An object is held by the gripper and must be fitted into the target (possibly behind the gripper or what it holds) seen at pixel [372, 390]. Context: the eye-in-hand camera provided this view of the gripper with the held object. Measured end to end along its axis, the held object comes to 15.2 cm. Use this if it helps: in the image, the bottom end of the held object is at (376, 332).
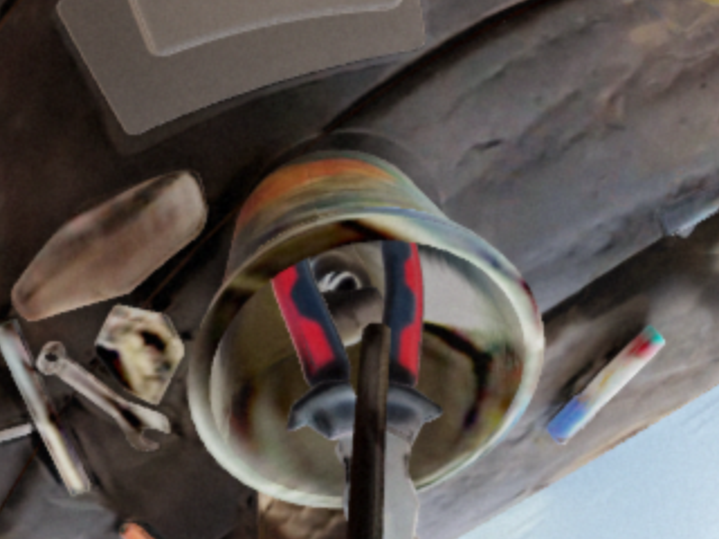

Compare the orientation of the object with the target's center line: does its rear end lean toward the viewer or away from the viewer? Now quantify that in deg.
Away, 10 degrees

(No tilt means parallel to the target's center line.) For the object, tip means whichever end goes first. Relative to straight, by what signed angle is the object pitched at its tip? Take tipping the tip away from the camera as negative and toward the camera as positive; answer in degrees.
+10°

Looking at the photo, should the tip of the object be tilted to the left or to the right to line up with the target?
To the left.

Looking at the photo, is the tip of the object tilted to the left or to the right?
To the right.

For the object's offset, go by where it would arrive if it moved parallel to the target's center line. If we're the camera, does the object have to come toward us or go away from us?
away from us

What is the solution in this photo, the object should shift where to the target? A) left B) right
A

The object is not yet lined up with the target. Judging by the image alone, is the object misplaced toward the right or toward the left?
Toward the right

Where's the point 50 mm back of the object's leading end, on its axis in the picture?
(371, 499)

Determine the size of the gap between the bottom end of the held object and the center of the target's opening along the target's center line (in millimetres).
4.0 mm

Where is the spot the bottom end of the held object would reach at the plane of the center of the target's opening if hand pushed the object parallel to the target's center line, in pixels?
(373, 325)

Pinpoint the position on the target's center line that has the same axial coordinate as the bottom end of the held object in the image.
(374, 398)
